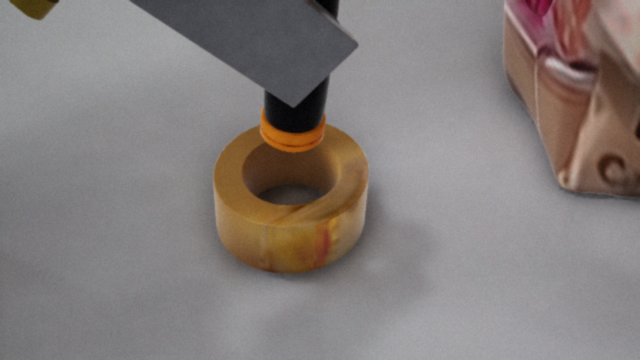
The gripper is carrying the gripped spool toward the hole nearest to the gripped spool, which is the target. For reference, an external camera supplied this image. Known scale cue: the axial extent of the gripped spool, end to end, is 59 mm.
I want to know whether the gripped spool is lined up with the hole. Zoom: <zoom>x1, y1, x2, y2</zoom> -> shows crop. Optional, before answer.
<zoom>160, 70, 370, 280</zoom>
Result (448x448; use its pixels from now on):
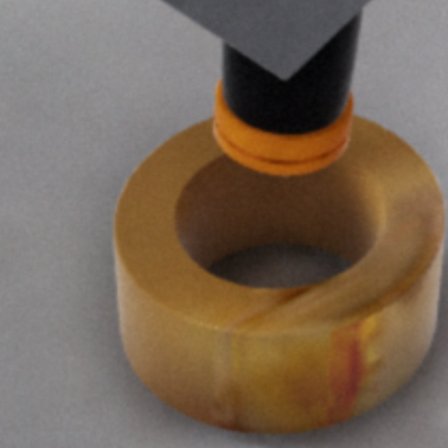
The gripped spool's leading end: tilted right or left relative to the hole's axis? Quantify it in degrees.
4° left
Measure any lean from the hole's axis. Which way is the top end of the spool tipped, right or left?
It's tipped right.
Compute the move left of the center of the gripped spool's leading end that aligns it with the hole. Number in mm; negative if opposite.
0.3
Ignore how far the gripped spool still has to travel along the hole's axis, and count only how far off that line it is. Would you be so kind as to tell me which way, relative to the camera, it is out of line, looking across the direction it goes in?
Away from the camera
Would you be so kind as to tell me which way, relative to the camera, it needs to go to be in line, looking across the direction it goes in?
Toward the camera
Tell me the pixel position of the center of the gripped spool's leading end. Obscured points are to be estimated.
(281, 131)
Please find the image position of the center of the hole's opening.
(279, 212)
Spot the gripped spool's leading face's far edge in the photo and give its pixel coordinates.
(280, 86)
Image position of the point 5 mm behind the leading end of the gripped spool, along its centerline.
(284, 101)
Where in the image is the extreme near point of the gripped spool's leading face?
(281, 177)
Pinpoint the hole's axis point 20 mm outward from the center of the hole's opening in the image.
(279, 100)
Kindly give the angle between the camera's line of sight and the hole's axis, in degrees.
45
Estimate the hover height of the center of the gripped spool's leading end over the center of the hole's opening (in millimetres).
14.1
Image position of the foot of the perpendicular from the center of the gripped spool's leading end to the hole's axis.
(279, 135)
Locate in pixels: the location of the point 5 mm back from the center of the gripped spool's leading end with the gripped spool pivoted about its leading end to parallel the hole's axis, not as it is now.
(281, 102)
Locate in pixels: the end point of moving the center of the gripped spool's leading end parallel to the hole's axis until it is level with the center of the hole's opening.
(281, 208)
